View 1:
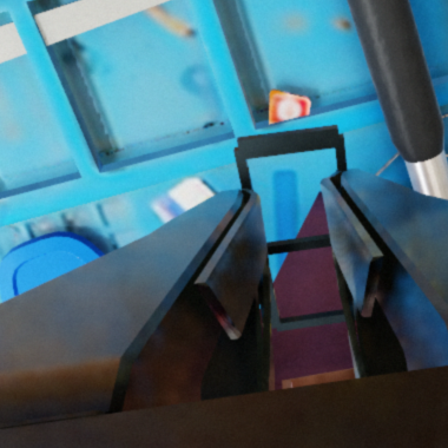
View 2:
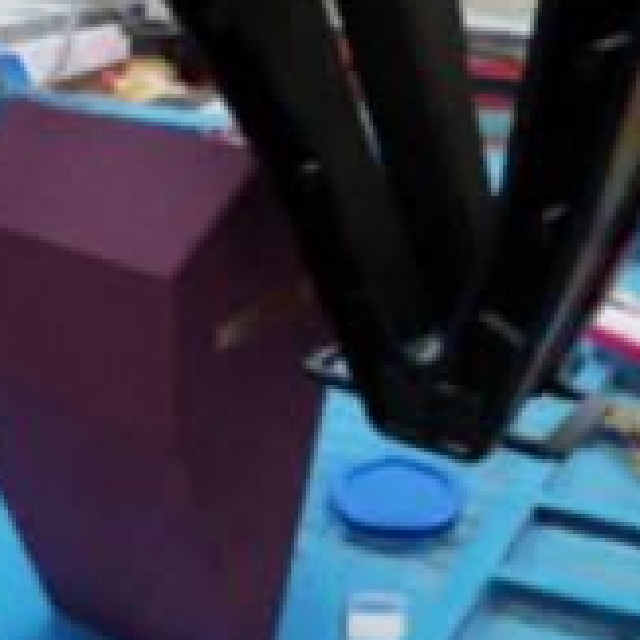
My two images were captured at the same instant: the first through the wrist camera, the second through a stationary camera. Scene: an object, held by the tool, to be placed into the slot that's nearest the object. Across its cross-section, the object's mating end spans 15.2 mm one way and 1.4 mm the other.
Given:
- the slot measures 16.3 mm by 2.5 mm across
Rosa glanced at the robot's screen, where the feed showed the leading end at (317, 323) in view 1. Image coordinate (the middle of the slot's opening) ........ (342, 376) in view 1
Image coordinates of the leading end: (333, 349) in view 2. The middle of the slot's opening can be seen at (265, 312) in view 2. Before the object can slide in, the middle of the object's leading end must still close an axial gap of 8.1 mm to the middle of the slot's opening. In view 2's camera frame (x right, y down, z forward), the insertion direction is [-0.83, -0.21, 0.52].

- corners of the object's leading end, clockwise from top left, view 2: (299, 364), (365, 325), (364, 335), (299, 375)
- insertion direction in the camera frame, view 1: [0.11, 0.92, 0.37]
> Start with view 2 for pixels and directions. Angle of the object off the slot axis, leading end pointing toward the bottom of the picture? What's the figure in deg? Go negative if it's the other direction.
-1
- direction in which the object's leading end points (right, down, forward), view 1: [0.10, 0.93, 0.37]
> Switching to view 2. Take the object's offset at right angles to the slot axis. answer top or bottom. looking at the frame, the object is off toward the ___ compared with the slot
bottom
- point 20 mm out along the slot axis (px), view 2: (412, 357)
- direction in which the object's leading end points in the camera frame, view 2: [-0.82, -0.22, 0.53]
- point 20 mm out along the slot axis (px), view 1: (325, 268)
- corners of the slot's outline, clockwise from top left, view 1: (291, 379), (392, 362), (394, 372), (291, 390)
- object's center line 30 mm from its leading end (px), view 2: (565, 423)
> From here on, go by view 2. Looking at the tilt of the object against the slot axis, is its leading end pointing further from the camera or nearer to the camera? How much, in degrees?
further, 1 degree
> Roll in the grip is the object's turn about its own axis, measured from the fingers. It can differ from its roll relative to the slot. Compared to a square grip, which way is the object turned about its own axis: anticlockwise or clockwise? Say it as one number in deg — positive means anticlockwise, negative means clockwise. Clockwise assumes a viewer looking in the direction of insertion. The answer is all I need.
-1
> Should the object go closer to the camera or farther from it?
Closer
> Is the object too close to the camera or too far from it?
Too far
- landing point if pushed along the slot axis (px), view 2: (277, 332)
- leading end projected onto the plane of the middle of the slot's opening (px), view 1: (324, 364)
